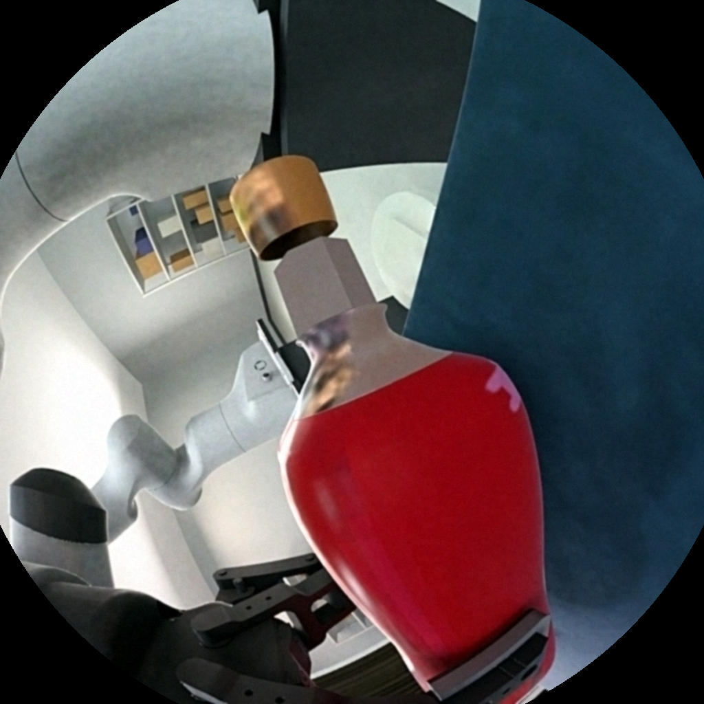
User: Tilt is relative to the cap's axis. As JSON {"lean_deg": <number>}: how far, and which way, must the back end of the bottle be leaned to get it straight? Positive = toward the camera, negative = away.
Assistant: {"lean_deg": -16}
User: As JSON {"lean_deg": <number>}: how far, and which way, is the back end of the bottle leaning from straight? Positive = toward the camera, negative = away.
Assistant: {"lean_deg": 16}
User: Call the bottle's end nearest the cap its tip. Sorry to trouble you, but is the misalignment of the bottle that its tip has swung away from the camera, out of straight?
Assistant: Yes
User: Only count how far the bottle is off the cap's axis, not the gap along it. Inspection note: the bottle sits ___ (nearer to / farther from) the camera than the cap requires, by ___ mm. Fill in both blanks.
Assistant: Nearer to, 3.4 mm
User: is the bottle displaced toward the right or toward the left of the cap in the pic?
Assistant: toward the right
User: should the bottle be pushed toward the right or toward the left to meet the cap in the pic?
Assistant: toward the left
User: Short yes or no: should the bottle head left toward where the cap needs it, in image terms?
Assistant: Yes
